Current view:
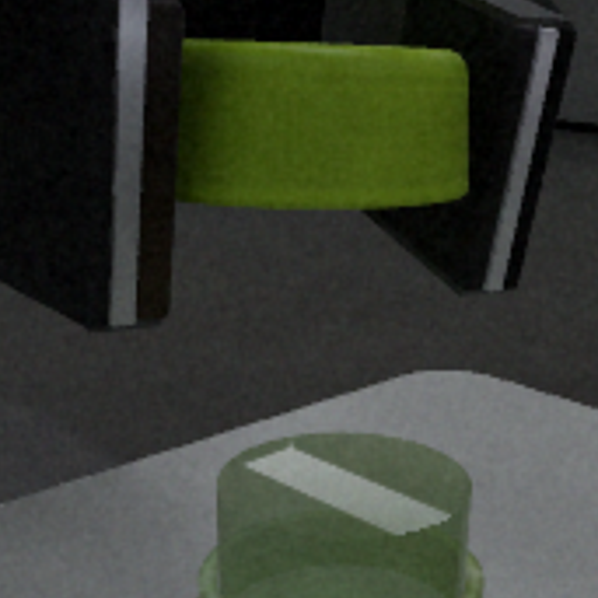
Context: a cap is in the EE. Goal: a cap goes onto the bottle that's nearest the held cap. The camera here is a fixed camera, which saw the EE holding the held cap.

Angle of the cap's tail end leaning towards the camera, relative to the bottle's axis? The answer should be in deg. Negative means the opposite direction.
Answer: -3

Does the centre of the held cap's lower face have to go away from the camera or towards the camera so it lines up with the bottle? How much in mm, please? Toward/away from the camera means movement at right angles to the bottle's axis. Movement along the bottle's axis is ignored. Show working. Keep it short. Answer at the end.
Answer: Lower end at x=303, y=187, bottle at x=346, y=479
Gap along the axis ≈ 29.3 mm
Pushed straight on, it lands at x=299, y=480
Its miss has a component of 1.1 px towards the camera
Scale that way ≈ 4.14 px/mm
Offset = 1.1 / 4.14 = 0.3 mm
=> Away, 0.3 mm

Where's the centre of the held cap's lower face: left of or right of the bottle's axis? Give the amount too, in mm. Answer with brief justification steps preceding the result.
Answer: Lower end at x=303, y=187, bottle at x=346, y=479
Gap along the axis ≈ 29.3 mm
Pushed straight on, it lands at x=299, y=480
Its miss has a component of 47.1 px left
Scale that way ≈ 10.0 px/mm
Offset = 47.1 / 10.0 = 4.7 mm
=> Left, 4.7 mm

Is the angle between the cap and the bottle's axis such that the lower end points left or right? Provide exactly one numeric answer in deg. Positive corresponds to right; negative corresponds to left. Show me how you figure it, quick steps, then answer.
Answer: Lower end at x=303, y=187
10 mm back along its center line: x=301, y=72
If it were straight, that would be at x=304, y=73
The difference has a component of 3.5 px left
At about 11.49 px/mm, that's 3.5 / 11.49 = 0.3 mm
Its tail end leans asin(0.3 / 10) = 2° that way, so its lower end points right
=> 2
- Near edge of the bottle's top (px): x=347, y=539
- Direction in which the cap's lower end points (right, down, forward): [-0.03, 0.95, 0.30]
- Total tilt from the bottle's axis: 3°
